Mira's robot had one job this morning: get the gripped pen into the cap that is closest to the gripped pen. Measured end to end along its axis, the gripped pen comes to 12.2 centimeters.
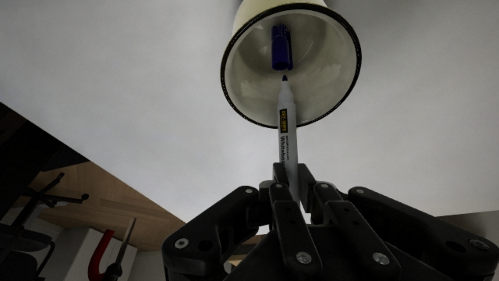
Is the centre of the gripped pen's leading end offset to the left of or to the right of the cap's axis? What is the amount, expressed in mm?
3.1 mm right

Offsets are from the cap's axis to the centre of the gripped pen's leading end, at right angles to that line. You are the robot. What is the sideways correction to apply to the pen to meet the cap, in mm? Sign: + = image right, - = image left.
-3.1 mm

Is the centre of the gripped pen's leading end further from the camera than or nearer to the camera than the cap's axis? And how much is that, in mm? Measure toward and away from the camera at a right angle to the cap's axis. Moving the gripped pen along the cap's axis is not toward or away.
1.9 mm further
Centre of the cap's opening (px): (280, 66)
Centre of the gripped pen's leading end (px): (284, 75)
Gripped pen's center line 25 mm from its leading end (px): (285, 101)
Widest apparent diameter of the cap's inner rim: 15 px
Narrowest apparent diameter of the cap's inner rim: 8 px

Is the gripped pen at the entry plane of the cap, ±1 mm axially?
No
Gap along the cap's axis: 8.0 mm
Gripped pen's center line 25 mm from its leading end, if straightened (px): (286, 101)
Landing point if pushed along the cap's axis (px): (284, 66)
